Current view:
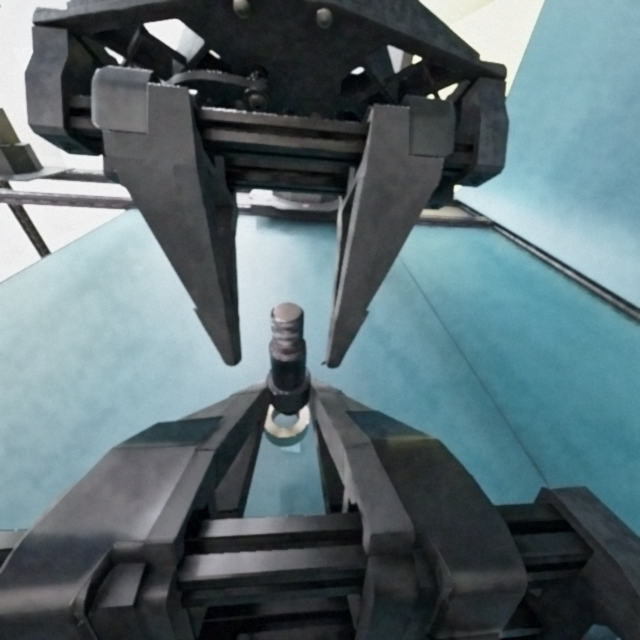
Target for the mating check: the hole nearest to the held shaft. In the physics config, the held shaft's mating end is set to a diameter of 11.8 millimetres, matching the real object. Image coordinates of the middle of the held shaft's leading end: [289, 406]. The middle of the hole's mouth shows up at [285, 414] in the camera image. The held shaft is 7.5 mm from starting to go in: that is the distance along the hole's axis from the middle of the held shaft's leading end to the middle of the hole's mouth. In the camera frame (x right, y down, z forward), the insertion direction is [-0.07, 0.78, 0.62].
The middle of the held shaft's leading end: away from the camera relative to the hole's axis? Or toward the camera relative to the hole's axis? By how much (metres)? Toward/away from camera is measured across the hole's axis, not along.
0.000 m
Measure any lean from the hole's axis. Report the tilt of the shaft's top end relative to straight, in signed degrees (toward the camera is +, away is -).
+5°
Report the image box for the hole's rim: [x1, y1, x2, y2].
[271, 402, 300, 428]
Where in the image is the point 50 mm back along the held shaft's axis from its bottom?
[287, 342]
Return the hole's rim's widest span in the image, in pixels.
29 px
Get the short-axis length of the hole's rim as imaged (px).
26 px
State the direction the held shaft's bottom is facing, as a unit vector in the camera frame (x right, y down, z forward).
[-0.07, 0.72, 0.69]
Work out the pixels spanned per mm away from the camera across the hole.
1.7
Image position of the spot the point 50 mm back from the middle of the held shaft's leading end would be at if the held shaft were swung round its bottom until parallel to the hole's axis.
[288, 334]
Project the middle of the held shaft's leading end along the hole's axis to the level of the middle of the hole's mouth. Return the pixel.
[289, 414]
